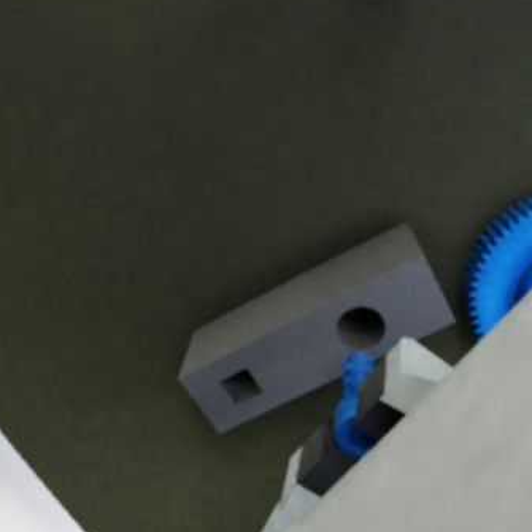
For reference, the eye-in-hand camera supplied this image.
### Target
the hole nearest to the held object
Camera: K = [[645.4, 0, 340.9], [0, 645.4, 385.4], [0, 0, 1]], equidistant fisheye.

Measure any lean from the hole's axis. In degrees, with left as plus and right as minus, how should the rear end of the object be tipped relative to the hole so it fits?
-2°
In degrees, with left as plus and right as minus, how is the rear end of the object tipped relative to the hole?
+2°
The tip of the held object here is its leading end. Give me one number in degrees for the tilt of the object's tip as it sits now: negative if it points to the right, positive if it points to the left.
-2°
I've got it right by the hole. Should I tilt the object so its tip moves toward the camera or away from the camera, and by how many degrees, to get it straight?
Tip away from the camera, 3°
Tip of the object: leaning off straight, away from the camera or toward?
Toward
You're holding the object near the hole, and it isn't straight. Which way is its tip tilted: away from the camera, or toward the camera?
toward
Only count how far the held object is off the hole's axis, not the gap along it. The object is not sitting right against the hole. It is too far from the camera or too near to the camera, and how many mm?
Too far from the camera, by 1.6 mm.
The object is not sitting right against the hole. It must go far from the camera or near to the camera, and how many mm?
Near to the camera, by 1.6 mm.
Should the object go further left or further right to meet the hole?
right
